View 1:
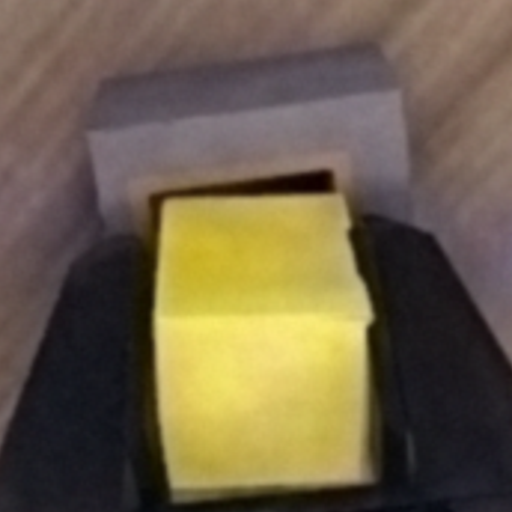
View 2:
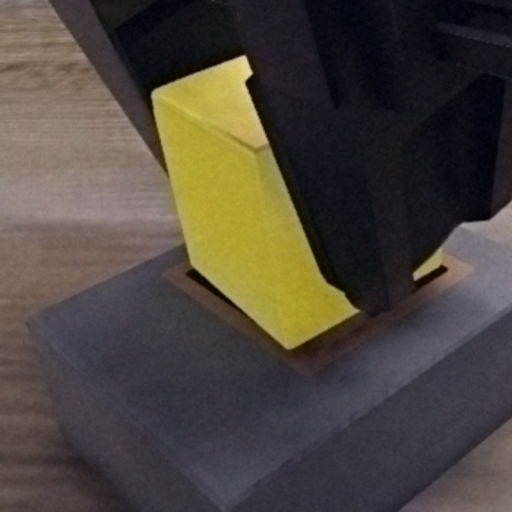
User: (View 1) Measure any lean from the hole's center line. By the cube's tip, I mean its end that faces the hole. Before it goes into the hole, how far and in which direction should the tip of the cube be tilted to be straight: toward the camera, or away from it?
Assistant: 4° away from the camera
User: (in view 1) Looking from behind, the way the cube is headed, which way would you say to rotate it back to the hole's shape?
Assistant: Counterclockwise.
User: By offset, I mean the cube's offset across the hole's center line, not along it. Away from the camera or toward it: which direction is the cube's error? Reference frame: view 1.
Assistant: Away from the camera.
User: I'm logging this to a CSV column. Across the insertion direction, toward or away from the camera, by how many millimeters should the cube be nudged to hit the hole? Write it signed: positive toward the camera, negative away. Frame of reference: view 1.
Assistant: 0.7
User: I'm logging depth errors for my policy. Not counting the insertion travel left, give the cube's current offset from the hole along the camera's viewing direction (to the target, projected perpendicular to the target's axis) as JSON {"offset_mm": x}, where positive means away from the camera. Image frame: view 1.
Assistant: {"offset_mm": 0.7}
